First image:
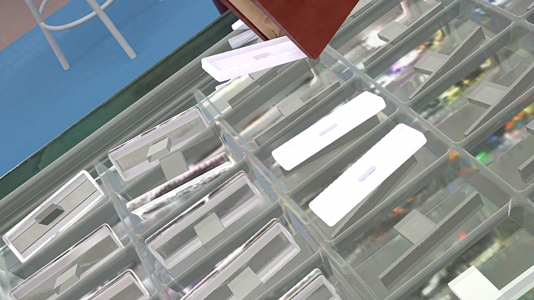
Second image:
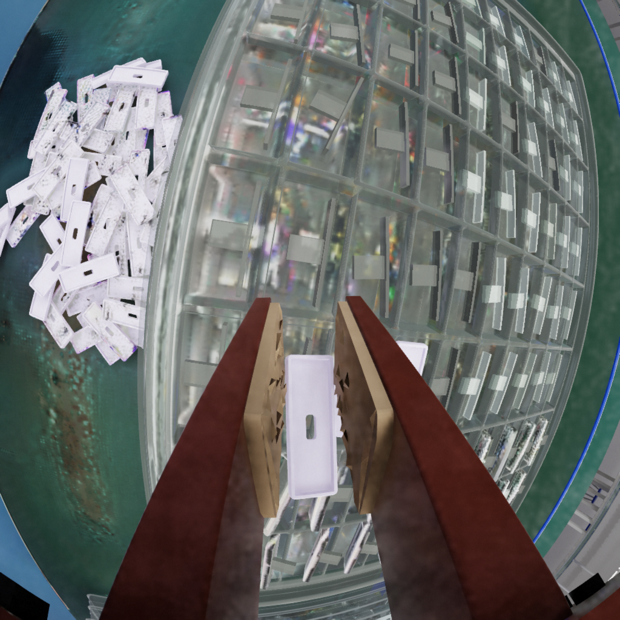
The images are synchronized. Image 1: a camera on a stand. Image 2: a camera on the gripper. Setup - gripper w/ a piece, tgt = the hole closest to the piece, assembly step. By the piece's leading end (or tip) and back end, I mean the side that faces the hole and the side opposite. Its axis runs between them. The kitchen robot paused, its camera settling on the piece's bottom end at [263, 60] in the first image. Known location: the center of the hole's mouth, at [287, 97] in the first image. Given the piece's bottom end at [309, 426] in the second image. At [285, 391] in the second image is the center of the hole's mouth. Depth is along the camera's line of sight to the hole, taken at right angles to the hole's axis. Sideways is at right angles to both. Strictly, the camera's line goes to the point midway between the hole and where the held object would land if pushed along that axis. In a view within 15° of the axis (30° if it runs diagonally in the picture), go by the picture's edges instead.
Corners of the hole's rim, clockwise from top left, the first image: [223, 118], [320, 46], [354, 73], [250, 151]
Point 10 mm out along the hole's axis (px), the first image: [275, 75]
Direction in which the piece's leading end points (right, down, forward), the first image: [0.04, 0.84, 0.54]
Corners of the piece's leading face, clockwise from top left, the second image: [284, 356], [329, 356], [333, 491], [288, 496]
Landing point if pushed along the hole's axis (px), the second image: [289, 395]
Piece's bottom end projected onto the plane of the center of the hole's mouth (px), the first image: [286, 101]
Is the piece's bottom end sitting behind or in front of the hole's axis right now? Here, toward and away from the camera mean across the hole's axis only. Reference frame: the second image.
Behind
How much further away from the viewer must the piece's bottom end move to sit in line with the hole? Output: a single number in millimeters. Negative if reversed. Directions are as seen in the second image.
-2
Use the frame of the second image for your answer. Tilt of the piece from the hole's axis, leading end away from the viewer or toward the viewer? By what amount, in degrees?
Away, 23°
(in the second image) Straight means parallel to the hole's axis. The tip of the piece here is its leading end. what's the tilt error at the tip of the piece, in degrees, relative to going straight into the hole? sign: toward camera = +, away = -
-23°
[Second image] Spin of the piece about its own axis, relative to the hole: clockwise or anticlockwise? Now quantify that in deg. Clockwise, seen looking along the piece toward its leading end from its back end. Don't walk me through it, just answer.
Anticlockwise, 4°
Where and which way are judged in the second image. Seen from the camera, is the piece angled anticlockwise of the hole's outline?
Yes
